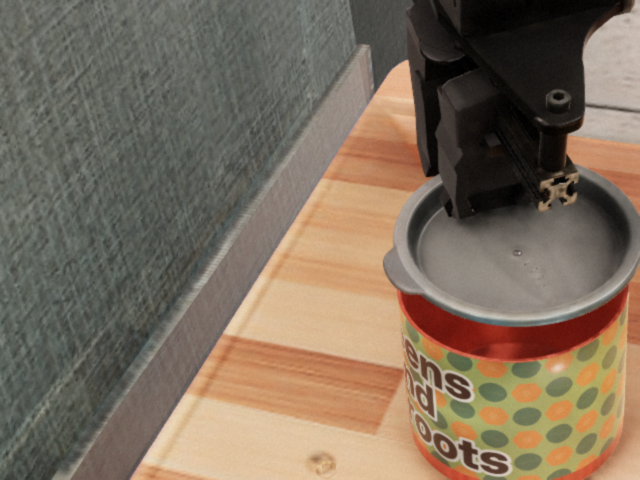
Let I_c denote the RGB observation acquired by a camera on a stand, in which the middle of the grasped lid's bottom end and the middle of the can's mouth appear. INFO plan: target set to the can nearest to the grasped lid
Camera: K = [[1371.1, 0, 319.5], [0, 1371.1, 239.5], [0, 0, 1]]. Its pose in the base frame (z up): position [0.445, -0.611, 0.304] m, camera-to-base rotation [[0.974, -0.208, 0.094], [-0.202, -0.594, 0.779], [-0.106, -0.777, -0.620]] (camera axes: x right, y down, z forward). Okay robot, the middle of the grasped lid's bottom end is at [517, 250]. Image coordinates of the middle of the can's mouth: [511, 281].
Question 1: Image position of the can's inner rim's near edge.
[512, 359]
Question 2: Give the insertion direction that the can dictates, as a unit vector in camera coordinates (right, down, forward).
[0.11, 0.78, 0.62]
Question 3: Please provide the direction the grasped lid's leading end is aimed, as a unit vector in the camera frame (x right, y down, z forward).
[0.10, 0.74, 0.67]
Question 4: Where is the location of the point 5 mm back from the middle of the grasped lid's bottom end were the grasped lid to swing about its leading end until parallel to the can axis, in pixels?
[516, 236]
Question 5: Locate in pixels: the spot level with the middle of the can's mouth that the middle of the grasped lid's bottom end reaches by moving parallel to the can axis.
[518, 286]
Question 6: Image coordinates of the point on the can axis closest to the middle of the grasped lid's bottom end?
[510, 245]
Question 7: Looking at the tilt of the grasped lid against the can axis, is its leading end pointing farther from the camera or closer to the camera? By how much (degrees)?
farther, 3°
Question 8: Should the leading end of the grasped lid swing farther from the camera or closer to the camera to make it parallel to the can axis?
closer
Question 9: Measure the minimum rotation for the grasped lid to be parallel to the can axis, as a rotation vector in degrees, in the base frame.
[-4, 0, 0]
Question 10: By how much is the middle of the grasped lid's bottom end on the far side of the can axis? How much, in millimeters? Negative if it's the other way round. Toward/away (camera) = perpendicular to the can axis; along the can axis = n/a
-2
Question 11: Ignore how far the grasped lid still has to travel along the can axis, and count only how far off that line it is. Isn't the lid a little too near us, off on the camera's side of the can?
Yes
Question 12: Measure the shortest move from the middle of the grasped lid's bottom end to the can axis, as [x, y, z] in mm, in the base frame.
[-1.1, 2.7, 0.0]
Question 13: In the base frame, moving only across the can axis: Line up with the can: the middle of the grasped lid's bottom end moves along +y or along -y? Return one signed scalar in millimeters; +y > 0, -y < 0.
3
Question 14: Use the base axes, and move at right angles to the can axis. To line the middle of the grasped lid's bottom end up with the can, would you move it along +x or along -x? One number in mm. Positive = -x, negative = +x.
1
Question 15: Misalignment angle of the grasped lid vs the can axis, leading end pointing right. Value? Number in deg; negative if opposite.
-1
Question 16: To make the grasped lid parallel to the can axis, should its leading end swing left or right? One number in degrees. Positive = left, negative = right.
-1
